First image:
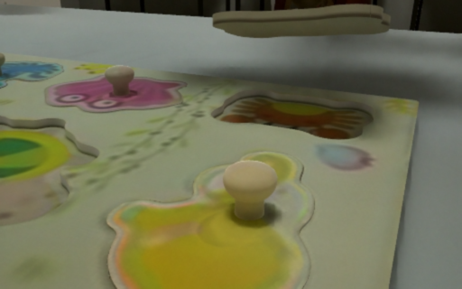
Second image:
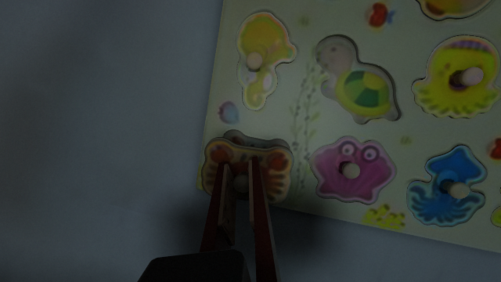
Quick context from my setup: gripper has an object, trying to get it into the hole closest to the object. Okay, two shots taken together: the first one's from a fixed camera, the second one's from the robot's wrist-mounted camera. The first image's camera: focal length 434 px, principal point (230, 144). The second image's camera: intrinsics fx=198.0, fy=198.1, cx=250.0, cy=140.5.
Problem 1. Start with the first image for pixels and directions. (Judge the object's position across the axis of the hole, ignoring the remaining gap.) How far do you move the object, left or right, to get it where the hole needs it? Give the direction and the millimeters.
1.0 mm left
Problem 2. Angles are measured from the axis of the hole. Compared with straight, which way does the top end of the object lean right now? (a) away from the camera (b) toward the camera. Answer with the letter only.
a
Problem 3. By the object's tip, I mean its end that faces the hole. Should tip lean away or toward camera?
away
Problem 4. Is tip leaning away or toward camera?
toward
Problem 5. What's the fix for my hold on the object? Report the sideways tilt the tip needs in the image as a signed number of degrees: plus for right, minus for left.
-2°
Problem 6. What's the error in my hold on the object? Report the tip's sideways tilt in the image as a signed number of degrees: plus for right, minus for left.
2°
